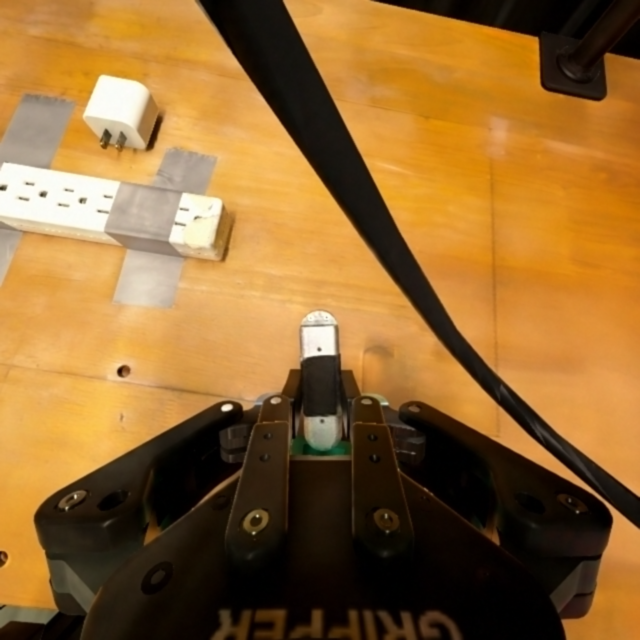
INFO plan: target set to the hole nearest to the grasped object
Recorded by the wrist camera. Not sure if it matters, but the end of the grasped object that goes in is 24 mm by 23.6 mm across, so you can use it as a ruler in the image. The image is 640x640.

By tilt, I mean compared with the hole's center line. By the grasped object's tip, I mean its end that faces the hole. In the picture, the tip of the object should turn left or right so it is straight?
left

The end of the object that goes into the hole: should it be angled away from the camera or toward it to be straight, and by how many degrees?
Away from the camera, 10°

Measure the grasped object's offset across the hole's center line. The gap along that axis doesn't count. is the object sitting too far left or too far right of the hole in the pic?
too far left

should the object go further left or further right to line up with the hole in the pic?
further right

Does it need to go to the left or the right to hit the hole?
right

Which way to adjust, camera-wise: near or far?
Near.

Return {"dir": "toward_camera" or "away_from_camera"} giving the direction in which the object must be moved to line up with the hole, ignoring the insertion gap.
{"dir": "toward_camera"}
